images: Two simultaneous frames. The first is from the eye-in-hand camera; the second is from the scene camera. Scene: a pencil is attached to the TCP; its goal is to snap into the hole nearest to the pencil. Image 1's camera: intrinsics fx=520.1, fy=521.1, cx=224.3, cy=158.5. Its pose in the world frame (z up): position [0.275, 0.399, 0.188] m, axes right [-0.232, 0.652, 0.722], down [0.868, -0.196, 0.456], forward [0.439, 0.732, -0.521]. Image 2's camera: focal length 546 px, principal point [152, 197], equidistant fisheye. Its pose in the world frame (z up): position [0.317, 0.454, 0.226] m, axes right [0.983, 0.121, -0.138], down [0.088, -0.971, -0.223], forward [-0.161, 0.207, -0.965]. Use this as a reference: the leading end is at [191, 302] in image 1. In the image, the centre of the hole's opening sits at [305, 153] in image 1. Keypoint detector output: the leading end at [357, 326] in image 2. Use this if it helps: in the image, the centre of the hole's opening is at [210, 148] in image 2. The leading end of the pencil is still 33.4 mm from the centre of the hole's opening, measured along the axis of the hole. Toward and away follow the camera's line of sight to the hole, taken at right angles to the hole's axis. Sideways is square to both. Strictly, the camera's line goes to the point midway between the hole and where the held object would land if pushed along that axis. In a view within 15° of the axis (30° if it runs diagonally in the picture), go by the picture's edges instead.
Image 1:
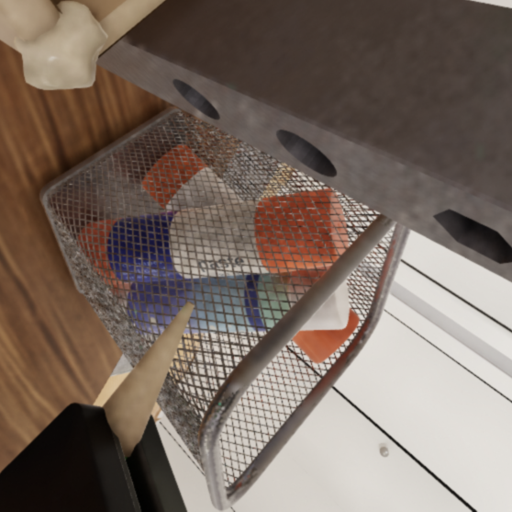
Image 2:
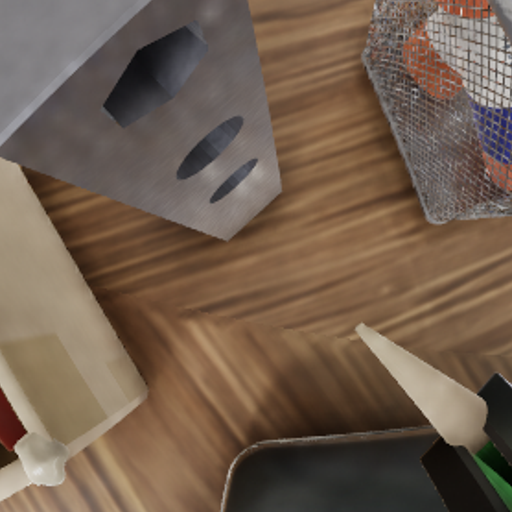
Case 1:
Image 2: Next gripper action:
Tilt the pencil's back end 8° left and 3° to the far side, pivoting on its leading end. Then slide it straight in.
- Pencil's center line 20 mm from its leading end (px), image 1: [128, 410]
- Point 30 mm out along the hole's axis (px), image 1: [204, 286]
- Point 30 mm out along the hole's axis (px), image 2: [348, 301]
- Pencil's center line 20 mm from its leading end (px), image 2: [456, 413]
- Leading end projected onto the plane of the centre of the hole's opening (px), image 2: [202, 153]
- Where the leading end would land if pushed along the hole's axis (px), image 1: [307, 151]
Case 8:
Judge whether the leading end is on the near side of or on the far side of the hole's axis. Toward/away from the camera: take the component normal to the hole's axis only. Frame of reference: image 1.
Near side
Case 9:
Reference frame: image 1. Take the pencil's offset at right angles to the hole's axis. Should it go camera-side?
No.
